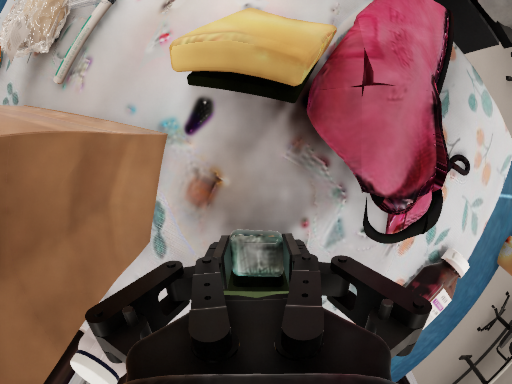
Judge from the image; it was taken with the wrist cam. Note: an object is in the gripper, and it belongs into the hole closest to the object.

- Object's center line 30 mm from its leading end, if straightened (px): (258, 236)
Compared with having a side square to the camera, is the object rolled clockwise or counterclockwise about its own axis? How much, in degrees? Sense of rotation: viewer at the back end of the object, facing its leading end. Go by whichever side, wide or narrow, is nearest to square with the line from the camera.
0 degrees
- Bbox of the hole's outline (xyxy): [232, 272, 284, 287]
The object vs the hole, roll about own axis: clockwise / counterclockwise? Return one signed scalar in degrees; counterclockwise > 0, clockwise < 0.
-2
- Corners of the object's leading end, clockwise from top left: (236, 267), (280, 269), (281, 278), (234, 276)
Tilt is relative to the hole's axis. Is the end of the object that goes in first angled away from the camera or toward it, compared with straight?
toward
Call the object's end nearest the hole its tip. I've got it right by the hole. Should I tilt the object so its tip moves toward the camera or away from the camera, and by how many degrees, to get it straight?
Tip away from the camera, 5°
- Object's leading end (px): (257, 273)
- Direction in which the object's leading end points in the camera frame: [-0.02, 0.99, 0.15]
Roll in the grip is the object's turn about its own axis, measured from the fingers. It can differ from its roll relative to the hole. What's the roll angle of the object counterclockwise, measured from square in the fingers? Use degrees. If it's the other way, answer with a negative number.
-1
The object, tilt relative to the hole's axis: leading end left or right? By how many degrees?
0 degrees
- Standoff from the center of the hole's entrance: 6.1 mm
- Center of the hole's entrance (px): (258, 279)
